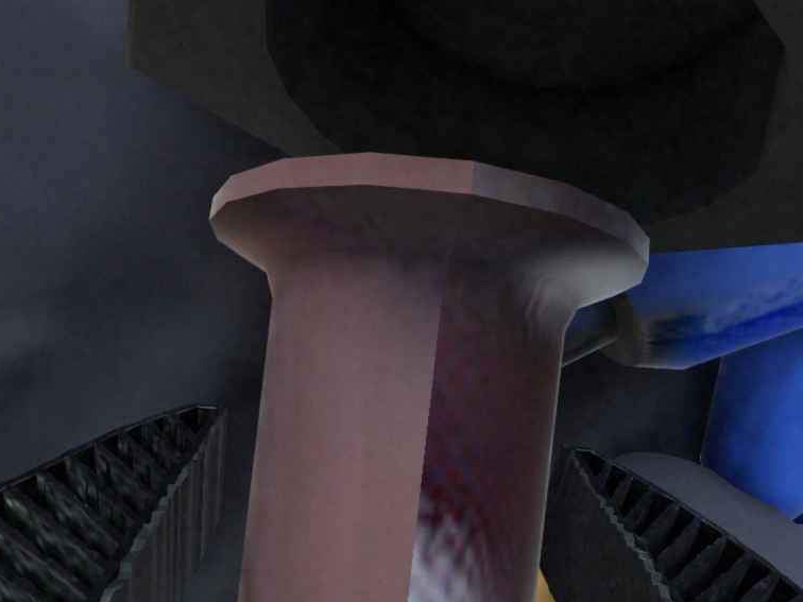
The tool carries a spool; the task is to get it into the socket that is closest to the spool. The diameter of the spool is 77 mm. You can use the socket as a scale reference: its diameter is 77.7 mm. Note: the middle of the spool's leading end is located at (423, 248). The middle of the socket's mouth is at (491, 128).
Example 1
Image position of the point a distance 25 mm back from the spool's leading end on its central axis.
(408, 377)
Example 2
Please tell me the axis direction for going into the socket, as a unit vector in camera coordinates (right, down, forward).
[0.31, -0.94, 0.16]
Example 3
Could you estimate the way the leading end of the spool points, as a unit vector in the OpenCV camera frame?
[0.12, -0.98, 0.15]
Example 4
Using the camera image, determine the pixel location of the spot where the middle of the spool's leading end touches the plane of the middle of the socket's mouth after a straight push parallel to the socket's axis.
(451, 163)
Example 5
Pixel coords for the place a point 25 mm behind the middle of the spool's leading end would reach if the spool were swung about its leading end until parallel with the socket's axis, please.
(383, 371)
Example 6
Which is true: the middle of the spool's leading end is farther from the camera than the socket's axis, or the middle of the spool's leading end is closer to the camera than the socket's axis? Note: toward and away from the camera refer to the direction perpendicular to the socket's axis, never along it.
farther
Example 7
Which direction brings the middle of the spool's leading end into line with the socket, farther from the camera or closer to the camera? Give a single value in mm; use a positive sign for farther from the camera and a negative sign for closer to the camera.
-16.3
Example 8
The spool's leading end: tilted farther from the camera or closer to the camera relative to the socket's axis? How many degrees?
1 degree closer
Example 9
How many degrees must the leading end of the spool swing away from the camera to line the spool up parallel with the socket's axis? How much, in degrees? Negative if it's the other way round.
1
